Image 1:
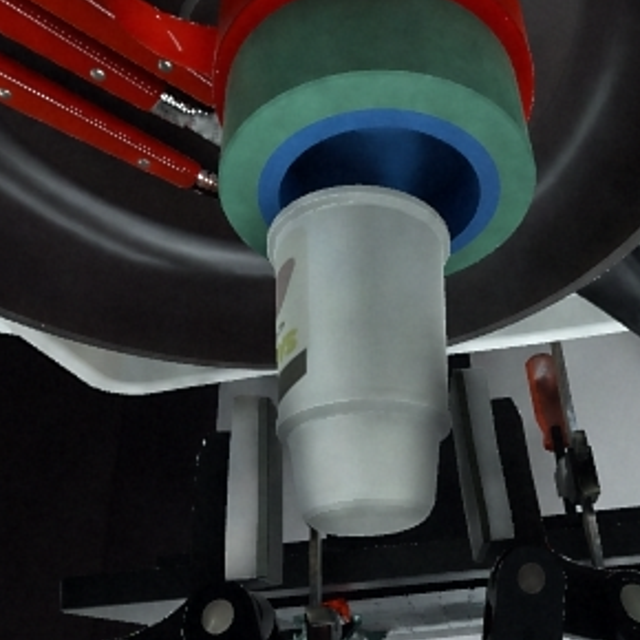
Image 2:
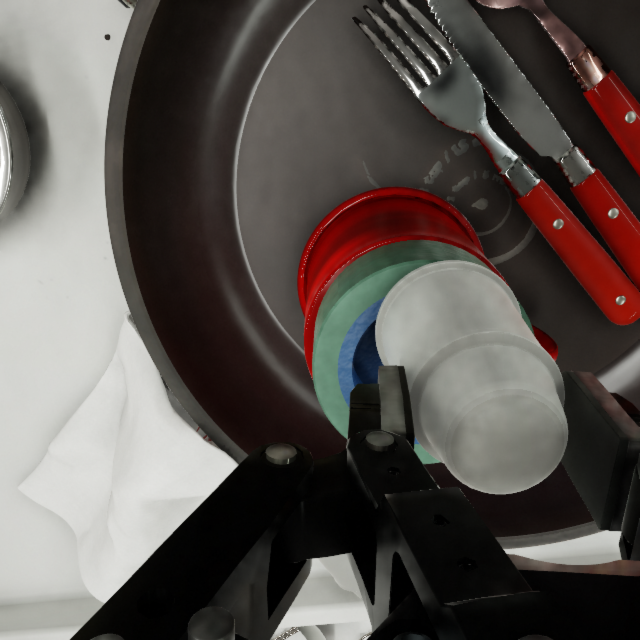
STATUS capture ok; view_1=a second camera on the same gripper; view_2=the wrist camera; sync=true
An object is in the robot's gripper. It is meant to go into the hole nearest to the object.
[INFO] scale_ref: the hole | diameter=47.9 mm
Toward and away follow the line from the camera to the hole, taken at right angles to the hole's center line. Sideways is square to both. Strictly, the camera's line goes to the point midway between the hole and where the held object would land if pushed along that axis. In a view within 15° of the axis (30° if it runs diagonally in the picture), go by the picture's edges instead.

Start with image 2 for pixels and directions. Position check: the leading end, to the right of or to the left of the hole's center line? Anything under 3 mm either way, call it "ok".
Right
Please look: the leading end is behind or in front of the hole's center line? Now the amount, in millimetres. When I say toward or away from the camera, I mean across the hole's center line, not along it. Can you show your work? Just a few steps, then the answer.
Image 2: leading end at [447, 329], hole at [424, 368]
Image 1: leading end at [359, 246], hole at [381, 204]
Let g be the gap along the axis, d the offset away from image 2's camera, and s the offset to the right in image 2
s ≈ 11.6 mm
In image 2 it looks -9.7 mm out along the axis: 0.44 g + 0.9 d - 0.06 s = -9.7
In image 1 it looks 10.2 mm out along the axis: 0.76 g - 0.59 d + 0.27 s = 10.2
Solving: g = 1.1 mm, d = -10.5 mm
Answer: 10.5 mm in front
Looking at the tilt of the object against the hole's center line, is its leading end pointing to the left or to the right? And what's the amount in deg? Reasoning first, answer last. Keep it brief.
Leading end at [447, 329]
50 mm back along its center line: [484, 402]
If it were straight, that would be at [482, 402]
The difference has a component of 2.7 px to the right
At about 4.11 px/mm, that's 2.7 / 4.11 = 0.7 mm
Its back end leans asin(0.7 / 50) = 1° that way, so its leading end points to the left
Answer: 1° left
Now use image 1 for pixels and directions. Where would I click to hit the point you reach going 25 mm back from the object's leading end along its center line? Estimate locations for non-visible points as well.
[362, 330]
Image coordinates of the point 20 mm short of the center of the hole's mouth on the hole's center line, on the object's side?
[385, 273]
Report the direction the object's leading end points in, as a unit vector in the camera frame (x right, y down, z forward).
[-0.07, -0.89, 0.46]
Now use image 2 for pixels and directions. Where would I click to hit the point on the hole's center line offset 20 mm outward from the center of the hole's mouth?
[433, 396]
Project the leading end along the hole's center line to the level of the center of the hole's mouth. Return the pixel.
[446, 328]
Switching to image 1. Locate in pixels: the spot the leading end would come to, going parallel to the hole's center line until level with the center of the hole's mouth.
[359, 242]
